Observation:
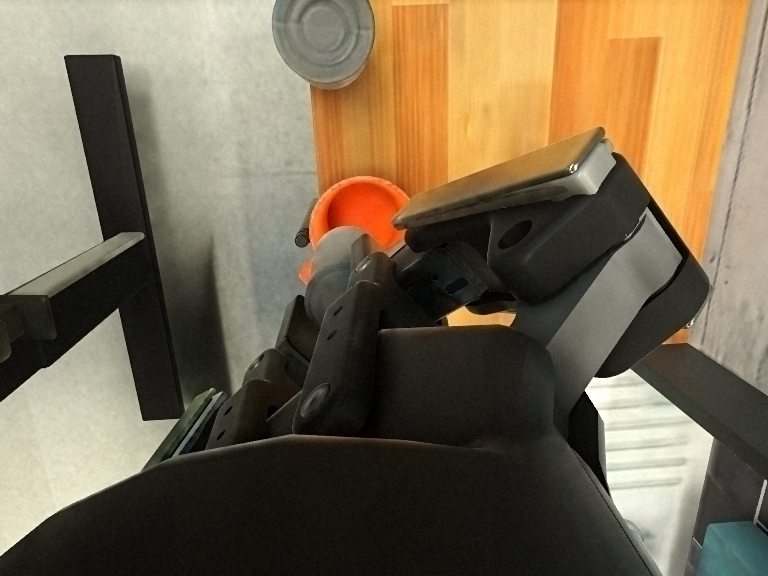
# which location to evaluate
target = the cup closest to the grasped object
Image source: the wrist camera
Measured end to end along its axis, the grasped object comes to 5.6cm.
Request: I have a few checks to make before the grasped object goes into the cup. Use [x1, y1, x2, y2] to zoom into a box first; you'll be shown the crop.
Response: [230, 100, 470, 340]
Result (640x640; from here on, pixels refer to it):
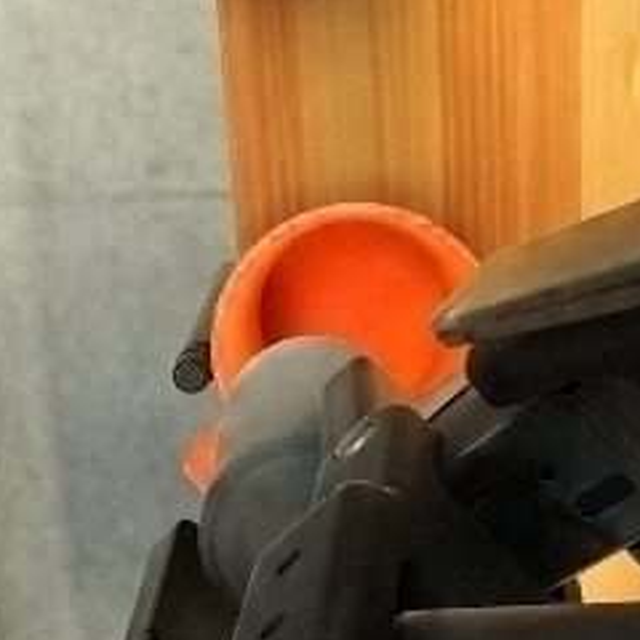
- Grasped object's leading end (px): (313, 421)
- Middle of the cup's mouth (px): (359, 353)
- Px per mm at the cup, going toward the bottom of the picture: 5.0
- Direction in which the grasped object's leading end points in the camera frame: [-0.06, -0.34, 0.94]

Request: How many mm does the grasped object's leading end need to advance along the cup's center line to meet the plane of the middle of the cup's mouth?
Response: Hard to tell when looking along the axis: about 45 to 73 mm. A side view would help.
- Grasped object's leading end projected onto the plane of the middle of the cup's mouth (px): (312, 349)

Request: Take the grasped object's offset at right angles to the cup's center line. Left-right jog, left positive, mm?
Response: -9.2 mm

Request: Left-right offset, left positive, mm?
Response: 9.2 mm

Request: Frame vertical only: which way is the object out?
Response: Toward the top

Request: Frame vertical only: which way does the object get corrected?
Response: Toward the bottom
